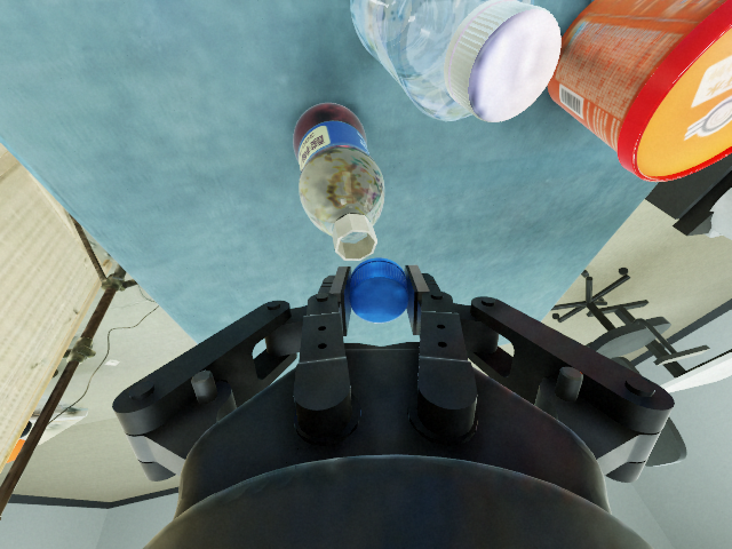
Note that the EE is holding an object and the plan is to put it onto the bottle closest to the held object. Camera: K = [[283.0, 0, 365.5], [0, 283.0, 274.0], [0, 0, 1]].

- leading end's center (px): (378, 282)
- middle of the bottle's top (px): (356, 246)
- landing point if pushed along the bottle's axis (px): (369, 252)
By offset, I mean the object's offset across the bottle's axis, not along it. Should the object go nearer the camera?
Yes
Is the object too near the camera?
No
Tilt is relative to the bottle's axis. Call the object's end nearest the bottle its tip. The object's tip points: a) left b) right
b
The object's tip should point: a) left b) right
a
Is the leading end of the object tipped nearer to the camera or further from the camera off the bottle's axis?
further
